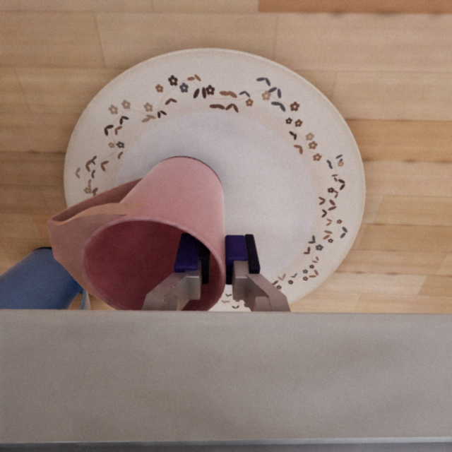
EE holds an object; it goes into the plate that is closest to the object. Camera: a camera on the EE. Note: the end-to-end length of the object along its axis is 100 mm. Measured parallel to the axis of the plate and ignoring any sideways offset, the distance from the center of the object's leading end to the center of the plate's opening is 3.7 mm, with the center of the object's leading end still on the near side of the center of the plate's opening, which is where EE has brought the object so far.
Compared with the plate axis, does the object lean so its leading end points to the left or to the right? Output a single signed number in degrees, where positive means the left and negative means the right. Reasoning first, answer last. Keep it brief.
Leading end at [185, 193]
50 mm back along its center line: [173, 225]
If it were straight, that would be at [172, 223]
The difference has a component of 1.8 px to the right
At about 1.49 px/mm, that's 1.8 / 1.49 = 1.2 mm
Its tail end leans asin(1.2 / 50) = 1° that way, so its leading end points to the left
Answer: 1
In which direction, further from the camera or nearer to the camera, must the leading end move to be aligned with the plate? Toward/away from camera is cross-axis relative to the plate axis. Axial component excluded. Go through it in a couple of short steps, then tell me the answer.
Leading end at [185, 193], plate at [213, 225]
Gap along the axis ≈ 3.7 mm
Pushed straight in, it lands at [185, 191]
Its miss has a component of 25.0 px nearer to the camera
Scale that way ≈ 0.97 px/mm
Offset = 25.0 / 0.97 = 25.8 mm
Answer: further
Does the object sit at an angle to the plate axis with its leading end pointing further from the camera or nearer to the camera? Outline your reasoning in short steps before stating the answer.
If it were straight, the object would be seen about 27° from end-on
It's seen about 28° from end-on
Its tail end leans 28 - 27 = 1° further from the camera, so its leading end points nearer to the camera
Answer: nearer
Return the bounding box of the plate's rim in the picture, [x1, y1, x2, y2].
[69, 56, 360, 317]
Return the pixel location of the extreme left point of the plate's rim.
[69, 185]
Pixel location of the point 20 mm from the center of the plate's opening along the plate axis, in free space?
[211, 237]
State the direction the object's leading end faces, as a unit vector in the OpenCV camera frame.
[0.02, -0.55, 0.83]
